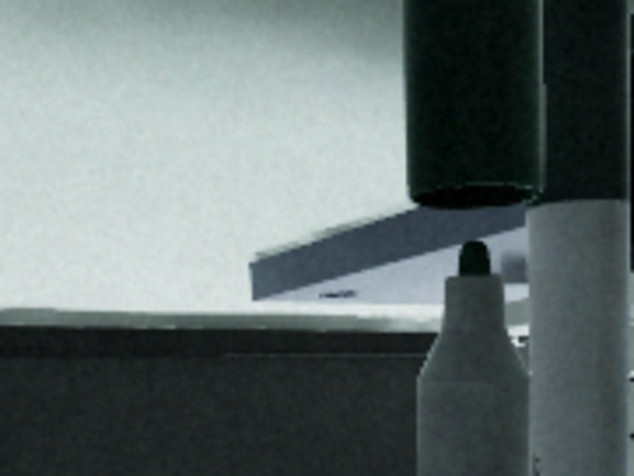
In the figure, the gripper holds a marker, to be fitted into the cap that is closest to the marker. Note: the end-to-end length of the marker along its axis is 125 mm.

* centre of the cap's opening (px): x=475, y=196
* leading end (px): x=474, y=240
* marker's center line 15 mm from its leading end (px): x=474, y=371
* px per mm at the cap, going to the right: 8.5
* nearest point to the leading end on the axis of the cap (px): x=476, y=239
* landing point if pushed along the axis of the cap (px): x=472, y=196
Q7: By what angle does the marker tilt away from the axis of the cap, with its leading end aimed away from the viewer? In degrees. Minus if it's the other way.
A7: -3.0
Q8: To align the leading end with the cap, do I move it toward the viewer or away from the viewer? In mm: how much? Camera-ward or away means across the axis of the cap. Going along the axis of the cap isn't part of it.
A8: Can't tell exactly from this view: probably between 6.0 mm toward and 4.0 mm away. I'd look again from closer, or from another side.
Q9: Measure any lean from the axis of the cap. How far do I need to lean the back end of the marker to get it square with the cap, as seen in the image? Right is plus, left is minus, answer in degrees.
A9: 1.9°
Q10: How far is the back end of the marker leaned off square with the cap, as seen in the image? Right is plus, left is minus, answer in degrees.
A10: -1.9°
